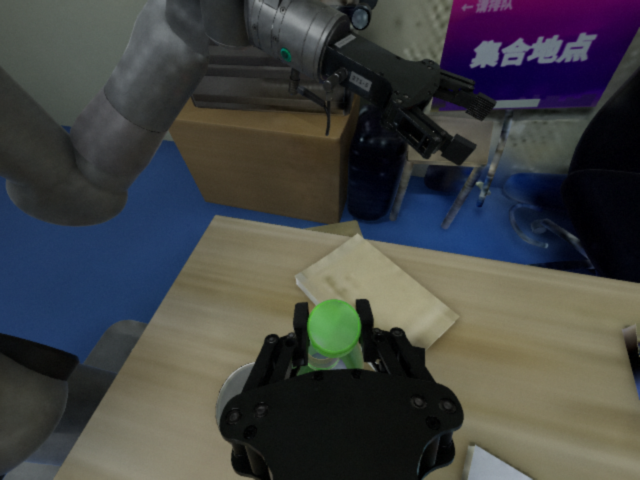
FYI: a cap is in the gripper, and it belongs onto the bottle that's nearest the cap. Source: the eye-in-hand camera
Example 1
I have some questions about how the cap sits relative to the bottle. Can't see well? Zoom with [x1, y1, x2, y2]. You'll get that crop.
[260, 260, 390, 390]
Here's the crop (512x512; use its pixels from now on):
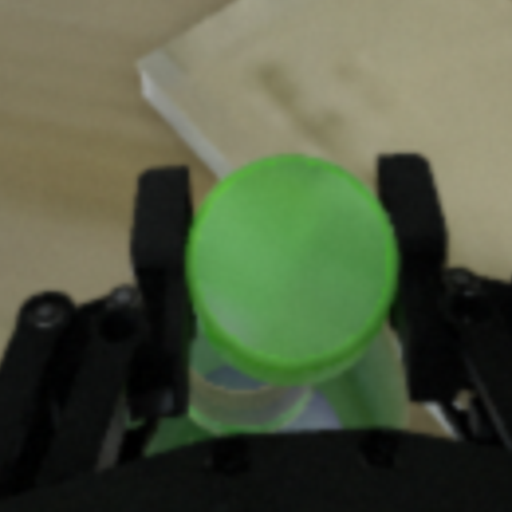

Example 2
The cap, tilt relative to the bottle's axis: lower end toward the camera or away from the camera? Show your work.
Lower end at (289, 279)
10 mm back along its center line: (289, 265)
If it were straight, that would be at (289, 255)
The difference has a component of 10.1 px toward the camera
At about 6.86 px/mm, that's 10.1 / 6.86 = 1.5 mm
Its top leans asin(1.5 / 10) = 9° that way, so its lower end points away from the camera
So: away

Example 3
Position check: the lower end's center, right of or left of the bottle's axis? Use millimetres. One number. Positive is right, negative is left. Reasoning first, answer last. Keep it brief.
Lower end at (289, 279), bottle at (241, 318)
Gap along the axis ≈ 11.2 mm
Pushed straight on, it lands at (290, 303)
Its miss has a component of 49.1 px right
Scale that way ≈ 6.29 px/mm
Offset = 49.1 / 6.29 = 7.8 mm
So: 7.8

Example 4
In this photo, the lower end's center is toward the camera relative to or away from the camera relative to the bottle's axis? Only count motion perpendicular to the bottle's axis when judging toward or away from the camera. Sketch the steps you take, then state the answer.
Lower end at (289, 279), bottle at (241, 318)
Gap along the axis ≈ 11.2 mm
Pushed straight on, it lands at (290, 303)
Its miss has a component of 12.0 px away from the camera
Scale that way ≈ 6.37 px/mm
Offset = 12.0 / 6.37 = 1.9 mm
So: away

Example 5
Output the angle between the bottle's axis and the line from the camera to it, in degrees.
17

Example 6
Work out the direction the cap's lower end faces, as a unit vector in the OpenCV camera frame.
[0.05, 0.47, 0.88]

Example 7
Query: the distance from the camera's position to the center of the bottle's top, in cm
18.6 cm
